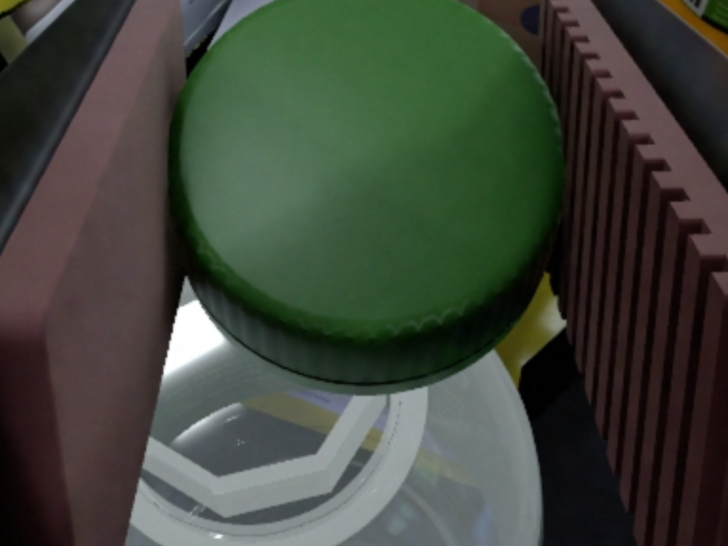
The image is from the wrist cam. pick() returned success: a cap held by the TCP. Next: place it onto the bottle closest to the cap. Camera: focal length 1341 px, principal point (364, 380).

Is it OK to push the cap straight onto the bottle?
No. Shift the cap 11 mm left and 7 mm toward the camera. Then slide it straight on.
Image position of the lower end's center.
(364, 217)
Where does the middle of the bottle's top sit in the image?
(241, 353)
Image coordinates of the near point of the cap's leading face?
(390, 394)
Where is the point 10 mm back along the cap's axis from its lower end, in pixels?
(365, 158)
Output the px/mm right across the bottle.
12.3
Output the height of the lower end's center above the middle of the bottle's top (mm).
8
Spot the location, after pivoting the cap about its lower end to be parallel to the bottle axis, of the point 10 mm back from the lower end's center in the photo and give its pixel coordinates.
(364, 157)
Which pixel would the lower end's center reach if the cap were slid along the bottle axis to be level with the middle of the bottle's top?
(365, 258)
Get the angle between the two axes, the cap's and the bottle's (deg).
1
